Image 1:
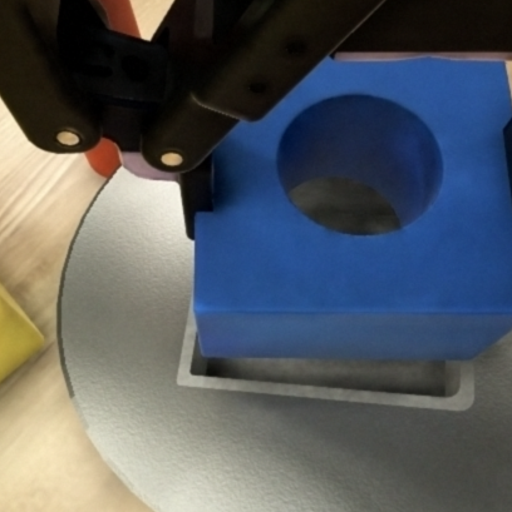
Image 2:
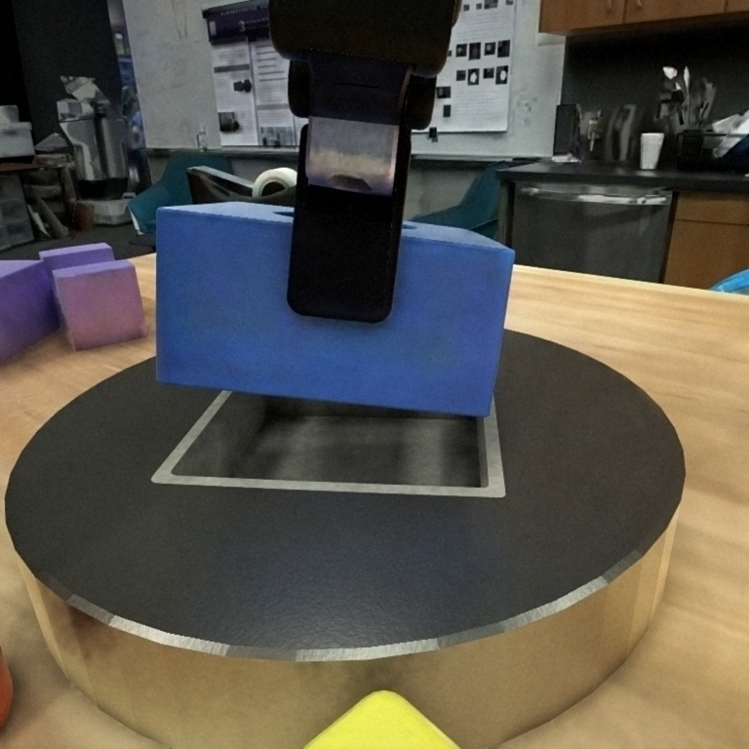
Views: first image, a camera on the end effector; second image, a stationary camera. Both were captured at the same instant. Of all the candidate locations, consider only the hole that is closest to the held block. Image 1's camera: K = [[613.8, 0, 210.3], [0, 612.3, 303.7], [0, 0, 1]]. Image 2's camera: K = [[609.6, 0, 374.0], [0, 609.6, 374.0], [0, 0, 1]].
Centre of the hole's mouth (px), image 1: (328, 270)
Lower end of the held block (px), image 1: (334, 233)
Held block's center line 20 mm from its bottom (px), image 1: (345, 199)
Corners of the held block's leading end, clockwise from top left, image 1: (207, 124), (451, 123), (482, 361), (201, 358)
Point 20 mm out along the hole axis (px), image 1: (329, 234)
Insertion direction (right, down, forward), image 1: [0.15, 0.46, 0.87]
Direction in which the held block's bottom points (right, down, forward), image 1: [0.04, 0.33, 0.94]
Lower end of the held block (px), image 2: (333, 357)
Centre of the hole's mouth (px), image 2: (348, 408)
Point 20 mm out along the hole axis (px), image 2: (345, 343)
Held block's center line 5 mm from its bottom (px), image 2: (335, 340)
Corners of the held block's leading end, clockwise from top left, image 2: (151, 384), (230, 317), (451, 340), (490, 419)
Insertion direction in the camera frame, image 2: [0.04, 0.92, 0.40]
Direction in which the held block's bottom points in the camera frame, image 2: [-0.11, 0.95, 0.29]
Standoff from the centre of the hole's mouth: 15 mm
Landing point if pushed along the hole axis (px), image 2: (337, 406)
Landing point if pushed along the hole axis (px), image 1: (332, 260)
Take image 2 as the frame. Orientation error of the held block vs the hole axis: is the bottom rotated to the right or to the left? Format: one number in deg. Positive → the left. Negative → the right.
8.7
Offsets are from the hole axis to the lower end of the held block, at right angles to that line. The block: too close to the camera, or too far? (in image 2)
Too far
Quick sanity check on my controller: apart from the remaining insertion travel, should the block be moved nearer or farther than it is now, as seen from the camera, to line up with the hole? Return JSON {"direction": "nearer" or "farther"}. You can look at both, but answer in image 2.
{"direction": "nearer"}
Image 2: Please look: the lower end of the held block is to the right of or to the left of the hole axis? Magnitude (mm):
Left, 3 mm
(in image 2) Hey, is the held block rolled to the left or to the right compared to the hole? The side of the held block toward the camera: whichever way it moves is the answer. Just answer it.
Right
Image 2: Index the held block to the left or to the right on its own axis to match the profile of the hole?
Left
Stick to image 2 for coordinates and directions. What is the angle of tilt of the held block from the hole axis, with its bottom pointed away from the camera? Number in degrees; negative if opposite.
-6.1
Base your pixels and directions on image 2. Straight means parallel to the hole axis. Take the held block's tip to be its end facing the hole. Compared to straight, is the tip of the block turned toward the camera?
Yes
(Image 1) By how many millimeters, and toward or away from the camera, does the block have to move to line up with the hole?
4 mm toward the camera.
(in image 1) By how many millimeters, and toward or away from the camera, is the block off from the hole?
4 mm away from the camera.
